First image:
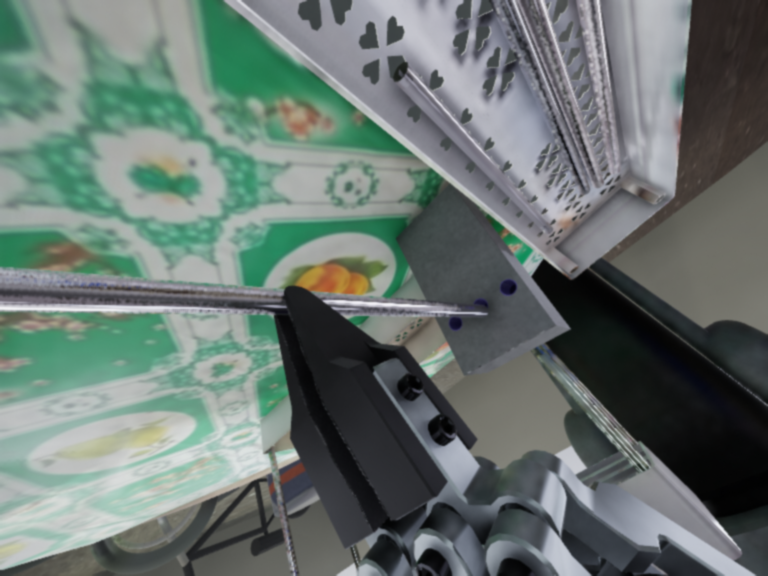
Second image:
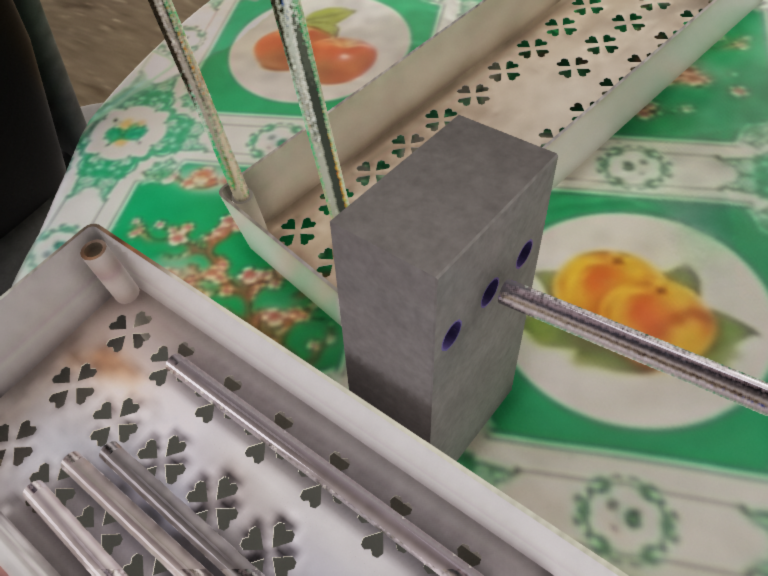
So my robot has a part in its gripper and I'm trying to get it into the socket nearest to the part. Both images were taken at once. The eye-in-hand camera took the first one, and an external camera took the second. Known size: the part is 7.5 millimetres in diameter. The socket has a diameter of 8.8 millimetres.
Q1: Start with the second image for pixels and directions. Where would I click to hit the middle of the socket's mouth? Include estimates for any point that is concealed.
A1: [489, 292]

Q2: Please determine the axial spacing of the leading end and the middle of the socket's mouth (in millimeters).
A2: 4.8

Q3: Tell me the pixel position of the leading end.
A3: [504, 291]

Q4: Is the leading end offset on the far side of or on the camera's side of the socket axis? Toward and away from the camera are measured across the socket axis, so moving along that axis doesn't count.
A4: camera's side

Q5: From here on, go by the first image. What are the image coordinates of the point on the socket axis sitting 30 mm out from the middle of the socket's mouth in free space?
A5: [455, 300]

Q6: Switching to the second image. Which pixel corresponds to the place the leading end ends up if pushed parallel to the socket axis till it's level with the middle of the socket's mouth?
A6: [489, 283]

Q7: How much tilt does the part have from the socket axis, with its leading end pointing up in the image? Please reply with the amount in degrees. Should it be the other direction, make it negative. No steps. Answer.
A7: -5

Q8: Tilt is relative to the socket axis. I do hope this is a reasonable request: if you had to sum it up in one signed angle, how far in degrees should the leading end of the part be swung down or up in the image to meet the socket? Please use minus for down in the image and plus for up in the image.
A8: +5°

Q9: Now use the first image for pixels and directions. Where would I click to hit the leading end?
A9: [481, 311]

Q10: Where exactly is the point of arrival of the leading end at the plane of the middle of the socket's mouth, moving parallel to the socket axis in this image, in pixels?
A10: [485, 311]

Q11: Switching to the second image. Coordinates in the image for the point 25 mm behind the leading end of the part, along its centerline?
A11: [587, 325]

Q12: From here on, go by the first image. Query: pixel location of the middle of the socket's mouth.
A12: [480, 306]

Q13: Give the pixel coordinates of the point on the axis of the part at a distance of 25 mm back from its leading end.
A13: [460, 310]

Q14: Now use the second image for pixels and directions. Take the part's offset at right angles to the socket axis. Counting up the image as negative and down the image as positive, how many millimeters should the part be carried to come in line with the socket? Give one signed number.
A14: +2.3 mm

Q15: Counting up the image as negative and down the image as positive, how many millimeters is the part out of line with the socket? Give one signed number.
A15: -2.3 mm

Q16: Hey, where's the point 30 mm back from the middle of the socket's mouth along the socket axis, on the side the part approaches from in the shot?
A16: [583, 340]

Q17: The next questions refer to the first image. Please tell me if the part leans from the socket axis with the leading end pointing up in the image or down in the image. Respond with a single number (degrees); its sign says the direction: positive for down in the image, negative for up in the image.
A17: -5
